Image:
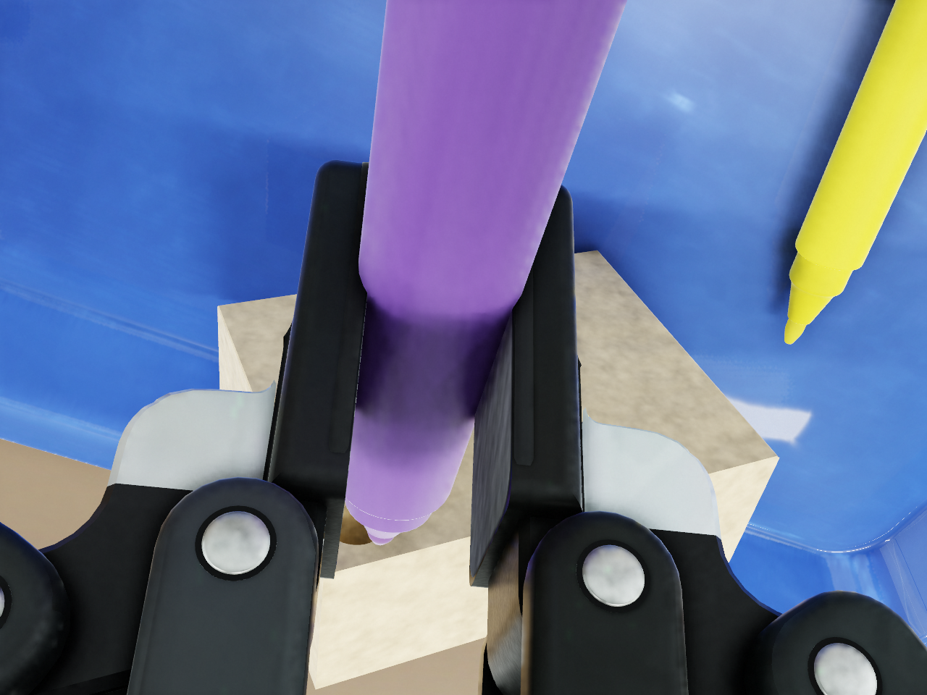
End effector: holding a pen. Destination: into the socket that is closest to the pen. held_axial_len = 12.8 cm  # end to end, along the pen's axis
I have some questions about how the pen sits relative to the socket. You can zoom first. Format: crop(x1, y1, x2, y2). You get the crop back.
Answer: crop(220, 360, 510, 650)
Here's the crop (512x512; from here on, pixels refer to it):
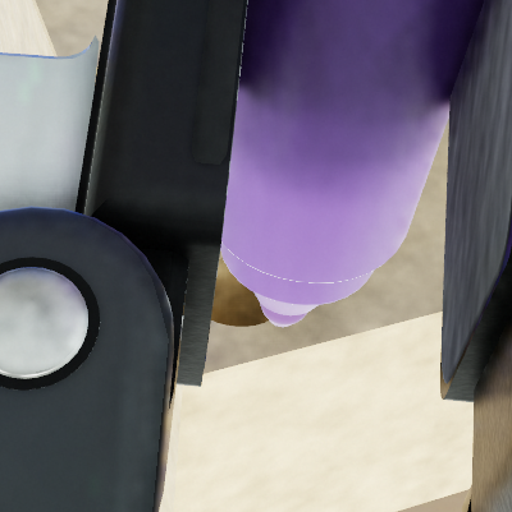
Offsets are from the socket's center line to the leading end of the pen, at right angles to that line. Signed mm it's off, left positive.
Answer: -4.1 mm
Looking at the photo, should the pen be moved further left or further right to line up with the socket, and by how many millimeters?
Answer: Further left, 4.1 mm
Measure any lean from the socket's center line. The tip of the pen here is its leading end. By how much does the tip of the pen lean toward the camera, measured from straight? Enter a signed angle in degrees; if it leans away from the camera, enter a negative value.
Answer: -18.6°
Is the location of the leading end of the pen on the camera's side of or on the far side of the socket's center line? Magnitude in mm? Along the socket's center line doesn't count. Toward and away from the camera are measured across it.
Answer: camera's side, 6.5 mm
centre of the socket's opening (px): (238, 291)
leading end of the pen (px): (281, 318)
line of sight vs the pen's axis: 20.8 degrees
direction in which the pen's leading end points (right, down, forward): [-0.15, 0.52, 0.84]
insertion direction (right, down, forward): [-0.13, 0.76, 0.63]
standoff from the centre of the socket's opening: 4.6 mm
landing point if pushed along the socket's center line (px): (277, 351)
